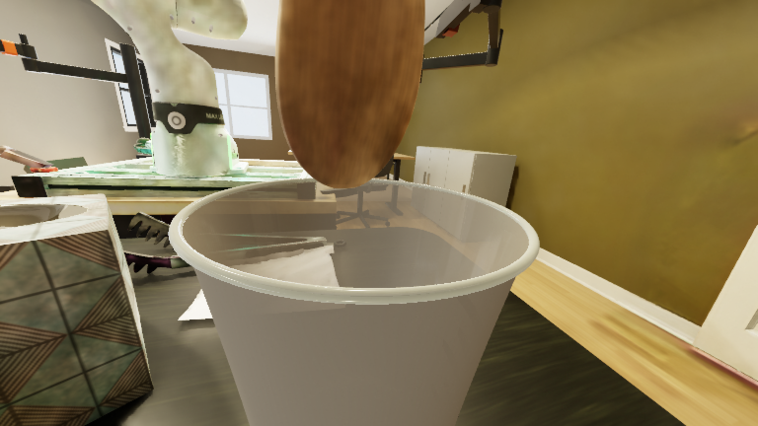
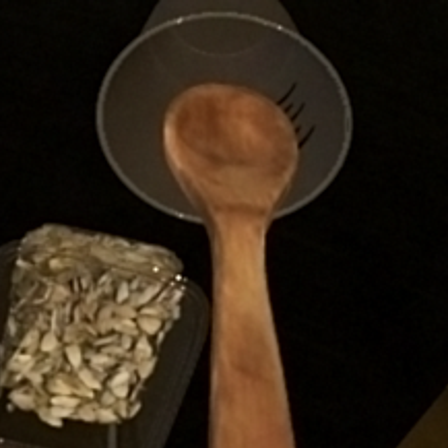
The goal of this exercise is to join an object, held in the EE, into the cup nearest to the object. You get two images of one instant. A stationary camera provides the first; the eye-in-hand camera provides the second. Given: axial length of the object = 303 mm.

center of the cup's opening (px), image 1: (365, 202)
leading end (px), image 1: (341, 187)
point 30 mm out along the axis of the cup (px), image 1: (370, 102)
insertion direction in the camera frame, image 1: [-0.06, 0.95, 0.30]
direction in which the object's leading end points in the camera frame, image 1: [-0.12, 0.94, 0.33]
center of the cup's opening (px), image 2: (224, 125)
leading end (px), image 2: (226, 90)
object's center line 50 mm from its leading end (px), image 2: (231, 147)
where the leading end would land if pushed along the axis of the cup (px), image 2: (225, 89)
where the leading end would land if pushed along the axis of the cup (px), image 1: (341, 192)

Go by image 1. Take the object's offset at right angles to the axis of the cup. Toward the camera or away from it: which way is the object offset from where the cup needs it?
Away

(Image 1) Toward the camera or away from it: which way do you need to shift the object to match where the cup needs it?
Toward

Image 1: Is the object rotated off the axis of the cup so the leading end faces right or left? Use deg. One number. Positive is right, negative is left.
-3

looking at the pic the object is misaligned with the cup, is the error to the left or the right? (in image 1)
to the left

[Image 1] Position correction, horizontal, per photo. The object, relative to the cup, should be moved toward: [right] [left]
Right

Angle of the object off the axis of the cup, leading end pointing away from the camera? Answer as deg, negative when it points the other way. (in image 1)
2

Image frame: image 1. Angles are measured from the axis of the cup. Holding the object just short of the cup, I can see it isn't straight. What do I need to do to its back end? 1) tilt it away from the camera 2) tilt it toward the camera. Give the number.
1
